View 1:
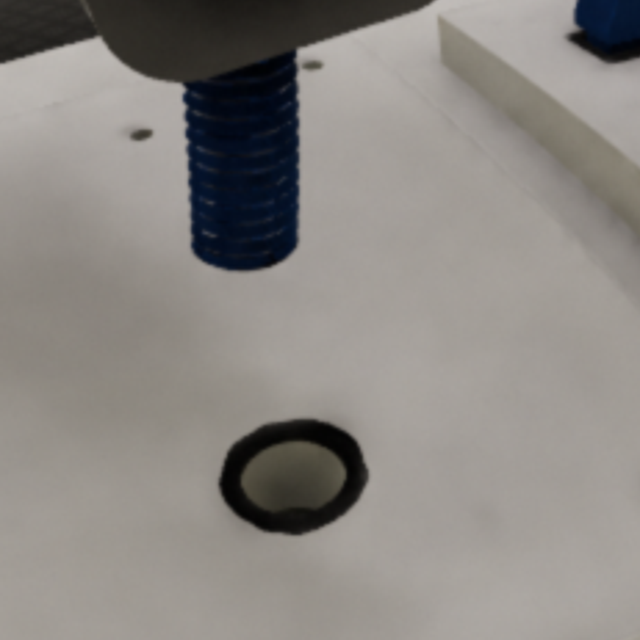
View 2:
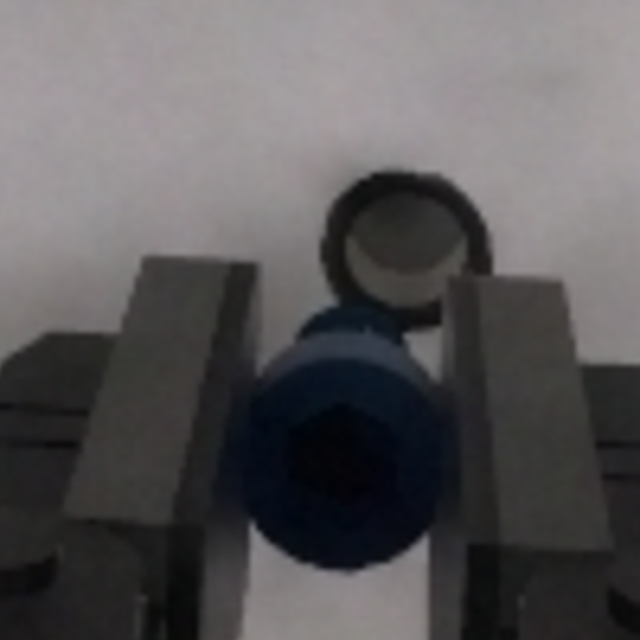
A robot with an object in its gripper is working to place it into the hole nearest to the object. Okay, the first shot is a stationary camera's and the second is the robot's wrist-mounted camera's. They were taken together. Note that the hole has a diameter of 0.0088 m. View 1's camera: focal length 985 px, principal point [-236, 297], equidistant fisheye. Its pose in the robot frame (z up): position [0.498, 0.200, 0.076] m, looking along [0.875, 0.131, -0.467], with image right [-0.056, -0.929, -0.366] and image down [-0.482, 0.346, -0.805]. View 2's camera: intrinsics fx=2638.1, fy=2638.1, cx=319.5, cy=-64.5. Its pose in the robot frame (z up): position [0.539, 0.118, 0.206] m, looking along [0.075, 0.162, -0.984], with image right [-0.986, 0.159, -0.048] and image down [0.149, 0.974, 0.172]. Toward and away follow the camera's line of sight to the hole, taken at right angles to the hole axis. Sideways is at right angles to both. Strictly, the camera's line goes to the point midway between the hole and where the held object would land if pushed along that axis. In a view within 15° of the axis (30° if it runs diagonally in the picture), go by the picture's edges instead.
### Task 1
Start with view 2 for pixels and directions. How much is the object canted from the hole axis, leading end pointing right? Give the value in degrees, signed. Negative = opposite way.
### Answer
-1
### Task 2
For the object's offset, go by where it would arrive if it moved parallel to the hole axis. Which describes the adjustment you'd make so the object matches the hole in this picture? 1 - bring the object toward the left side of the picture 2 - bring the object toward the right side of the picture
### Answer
2
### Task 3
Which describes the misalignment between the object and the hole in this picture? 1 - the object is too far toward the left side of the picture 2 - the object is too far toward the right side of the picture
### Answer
1
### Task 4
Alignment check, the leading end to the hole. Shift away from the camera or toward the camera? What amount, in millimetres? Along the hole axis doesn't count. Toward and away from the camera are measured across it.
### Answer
1.6 mm toward
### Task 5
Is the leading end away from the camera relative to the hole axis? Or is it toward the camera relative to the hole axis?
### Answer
away
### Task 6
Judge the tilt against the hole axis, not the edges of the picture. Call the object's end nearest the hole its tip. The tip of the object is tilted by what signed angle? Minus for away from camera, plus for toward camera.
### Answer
-7°
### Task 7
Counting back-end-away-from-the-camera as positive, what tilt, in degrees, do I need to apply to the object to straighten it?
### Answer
7 degrees
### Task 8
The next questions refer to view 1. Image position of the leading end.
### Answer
[244, 242]
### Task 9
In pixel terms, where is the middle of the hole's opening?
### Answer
[293, 473]
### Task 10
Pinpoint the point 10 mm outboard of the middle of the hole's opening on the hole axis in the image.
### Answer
[288, 379]
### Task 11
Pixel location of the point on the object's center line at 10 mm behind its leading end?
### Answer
[241, 114]
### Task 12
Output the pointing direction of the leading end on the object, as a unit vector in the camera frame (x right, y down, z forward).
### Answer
[0.26, 0.82, 0.51]
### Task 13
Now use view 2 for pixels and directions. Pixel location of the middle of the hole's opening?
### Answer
[405, 251]
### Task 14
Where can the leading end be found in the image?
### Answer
[350, 359]
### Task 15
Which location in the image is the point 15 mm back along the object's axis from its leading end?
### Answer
[346, 412]
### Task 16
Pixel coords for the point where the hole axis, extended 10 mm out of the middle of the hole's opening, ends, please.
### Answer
[403, 292]
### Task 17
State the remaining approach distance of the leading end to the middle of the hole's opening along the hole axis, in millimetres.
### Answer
20.7 mm
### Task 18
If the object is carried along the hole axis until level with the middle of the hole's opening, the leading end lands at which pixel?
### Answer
[360, 268]
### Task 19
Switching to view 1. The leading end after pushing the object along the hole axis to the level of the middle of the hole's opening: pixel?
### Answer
[266, 450]
